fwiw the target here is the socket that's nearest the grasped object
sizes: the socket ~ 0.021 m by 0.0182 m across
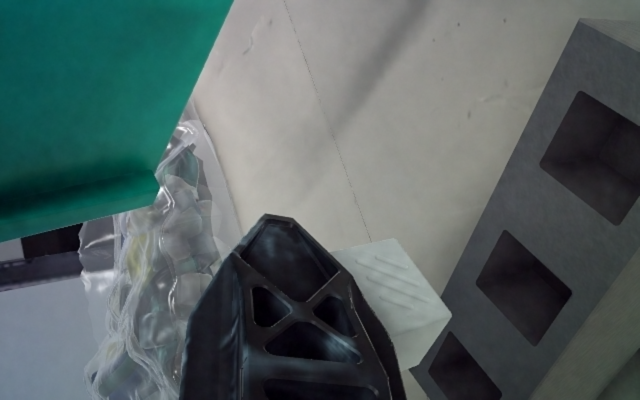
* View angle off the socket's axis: 43 deg
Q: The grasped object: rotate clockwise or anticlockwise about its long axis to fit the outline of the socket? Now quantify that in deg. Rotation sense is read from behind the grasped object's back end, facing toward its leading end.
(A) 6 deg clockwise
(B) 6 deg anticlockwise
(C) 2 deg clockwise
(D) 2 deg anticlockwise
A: B
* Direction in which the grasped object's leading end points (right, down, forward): [0.85, -0.13, 0.51]
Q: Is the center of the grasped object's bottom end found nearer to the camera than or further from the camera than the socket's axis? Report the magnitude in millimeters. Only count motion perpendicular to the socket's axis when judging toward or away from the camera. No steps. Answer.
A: Nearer, 3 mm
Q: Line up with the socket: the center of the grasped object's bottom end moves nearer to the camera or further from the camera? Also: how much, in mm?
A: Further, 3 mm
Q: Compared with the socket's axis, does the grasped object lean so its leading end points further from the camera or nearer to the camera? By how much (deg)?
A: 0 deg
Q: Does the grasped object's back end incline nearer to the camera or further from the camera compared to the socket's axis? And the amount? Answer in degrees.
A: 0 deg
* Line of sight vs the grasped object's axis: 53 deg
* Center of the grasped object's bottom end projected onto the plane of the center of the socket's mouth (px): (524, 268)
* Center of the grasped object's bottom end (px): (407, 300)
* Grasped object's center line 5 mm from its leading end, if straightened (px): (387, 306)
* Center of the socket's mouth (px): (519, 287)
